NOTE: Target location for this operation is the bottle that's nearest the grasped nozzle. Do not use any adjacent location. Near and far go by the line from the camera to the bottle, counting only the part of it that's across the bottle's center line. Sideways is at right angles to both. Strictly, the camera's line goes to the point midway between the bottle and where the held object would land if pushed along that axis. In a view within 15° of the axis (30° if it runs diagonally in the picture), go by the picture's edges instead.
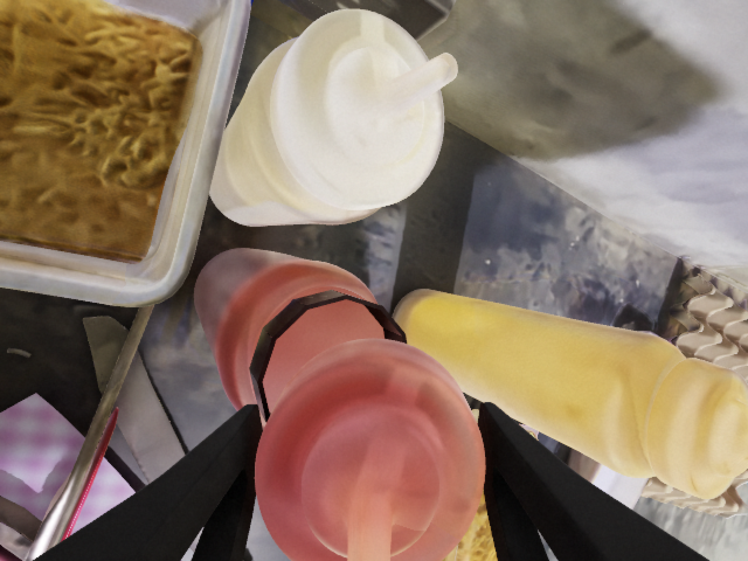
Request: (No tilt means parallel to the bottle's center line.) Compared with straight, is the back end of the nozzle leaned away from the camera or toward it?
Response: Toward the camera

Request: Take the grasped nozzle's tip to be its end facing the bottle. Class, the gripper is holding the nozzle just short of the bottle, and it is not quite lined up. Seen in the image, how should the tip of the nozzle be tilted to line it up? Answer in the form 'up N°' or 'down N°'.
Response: down 18.4°

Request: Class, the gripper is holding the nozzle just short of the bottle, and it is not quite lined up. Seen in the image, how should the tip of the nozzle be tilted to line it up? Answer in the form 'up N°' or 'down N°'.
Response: down 18.4°

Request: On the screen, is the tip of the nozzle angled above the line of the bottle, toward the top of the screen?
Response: Yes

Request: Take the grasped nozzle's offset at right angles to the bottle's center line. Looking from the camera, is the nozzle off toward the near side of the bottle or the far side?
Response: Far side

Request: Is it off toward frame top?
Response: No
